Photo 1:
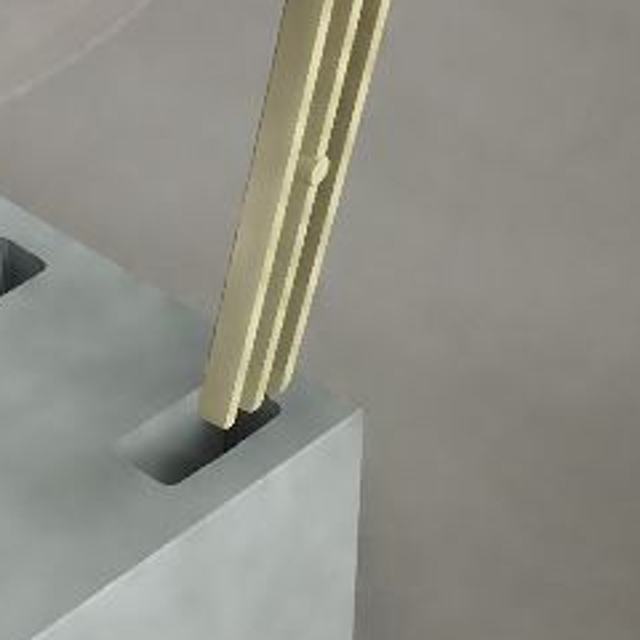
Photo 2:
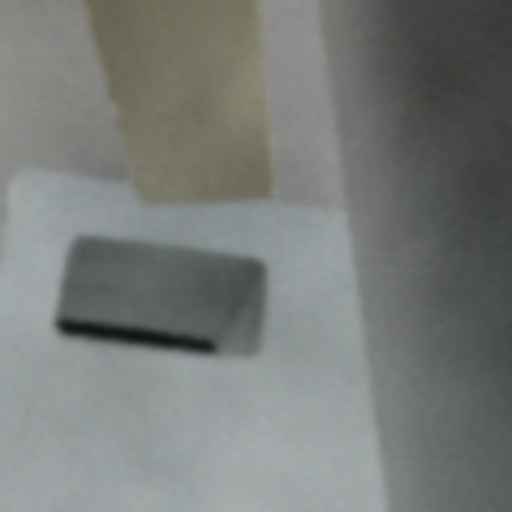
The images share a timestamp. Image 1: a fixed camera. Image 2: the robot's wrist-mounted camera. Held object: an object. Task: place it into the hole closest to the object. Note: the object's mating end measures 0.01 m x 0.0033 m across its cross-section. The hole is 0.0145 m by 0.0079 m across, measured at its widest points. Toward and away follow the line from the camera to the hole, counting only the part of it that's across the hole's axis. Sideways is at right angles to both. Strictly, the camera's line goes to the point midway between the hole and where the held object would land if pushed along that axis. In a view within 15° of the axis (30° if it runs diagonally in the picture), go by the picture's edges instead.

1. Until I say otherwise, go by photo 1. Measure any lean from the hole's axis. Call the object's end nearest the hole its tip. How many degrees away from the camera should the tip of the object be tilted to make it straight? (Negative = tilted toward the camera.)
5°

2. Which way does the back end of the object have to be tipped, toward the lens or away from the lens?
Toward the lens

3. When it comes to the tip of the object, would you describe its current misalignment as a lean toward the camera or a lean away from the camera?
Toward

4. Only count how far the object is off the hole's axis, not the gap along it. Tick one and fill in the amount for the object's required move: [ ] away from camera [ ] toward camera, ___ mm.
Away from camera, 5.7 mm

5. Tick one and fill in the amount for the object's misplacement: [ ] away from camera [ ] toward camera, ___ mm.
Toward camera, 5.7 mm

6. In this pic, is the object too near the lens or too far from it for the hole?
Too near

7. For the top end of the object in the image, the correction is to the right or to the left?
left

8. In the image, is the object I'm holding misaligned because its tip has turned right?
No

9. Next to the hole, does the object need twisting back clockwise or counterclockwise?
clockwise

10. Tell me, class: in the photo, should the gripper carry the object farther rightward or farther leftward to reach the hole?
It should carry it farther leftward.

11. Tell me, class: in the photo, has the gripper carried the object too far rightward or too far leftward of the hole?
It has carried it too far rightward.
